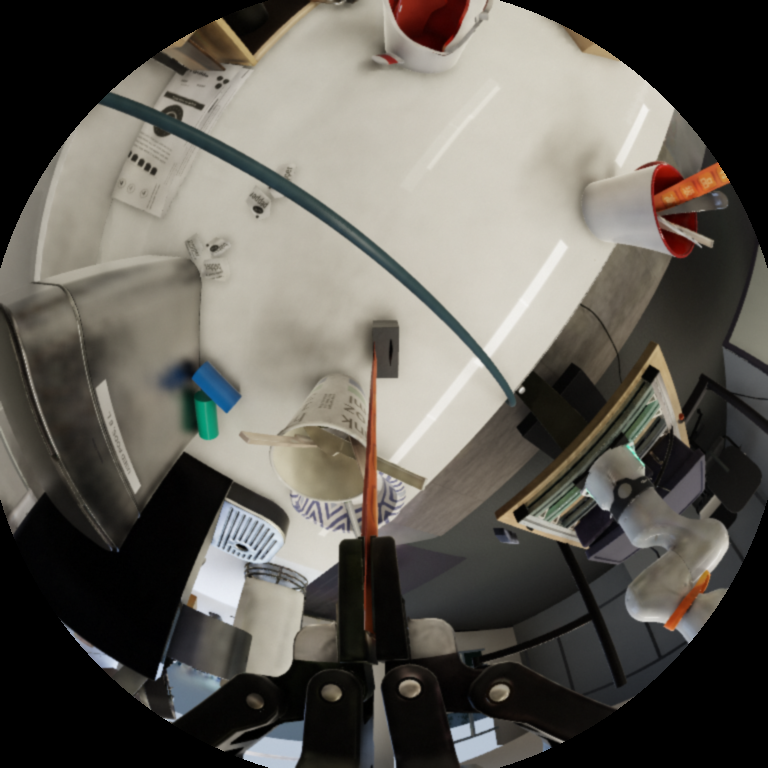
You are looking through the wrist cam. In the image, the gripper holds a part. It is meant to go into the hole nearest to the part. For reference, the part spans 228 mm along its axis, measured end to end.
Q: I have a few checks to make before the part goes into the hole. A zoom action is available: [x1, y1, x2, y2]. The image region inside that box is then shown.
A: [320, 290, 420, 390]
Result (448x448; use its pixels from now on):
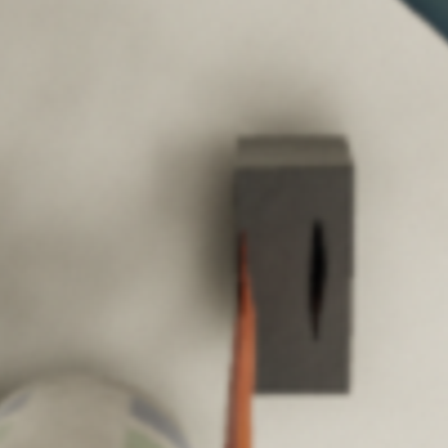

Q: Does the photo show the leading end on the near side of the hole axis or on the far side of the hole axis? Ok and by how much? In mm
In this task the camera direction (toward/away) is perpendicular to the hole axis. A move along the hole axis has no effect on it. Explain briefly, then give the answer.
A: Leading end at (245, 289), hole at (317, 281)
Gap along the axis ≈ 1.7 mm
Pushed straight in, it lands at (245, 286)
Its miss has a component of 1.6 px to the far side
Scale that way ≈ 4.46 px/mm
Offset = 1.6 / 4.46 = 0.4 mm
=> far side, 0.4 mm

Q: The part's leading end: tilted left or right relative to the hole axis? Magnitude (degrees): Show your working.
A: Leading end at (245, 289)
50 mm back along its center line: (242, 384)
If it were straight, that would be at (242, 392)
The difference has a component of 0.1 px right
At about 5.82 px/mm, that's 0.1 / 5.82 = 0.0 mm
Its back end leans asin(0.0 / 50) = 0° that way
=> 0 degrees
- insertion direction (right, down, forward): [-0.02, -0.45, 0.89]
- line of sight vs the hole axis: 20 degrees
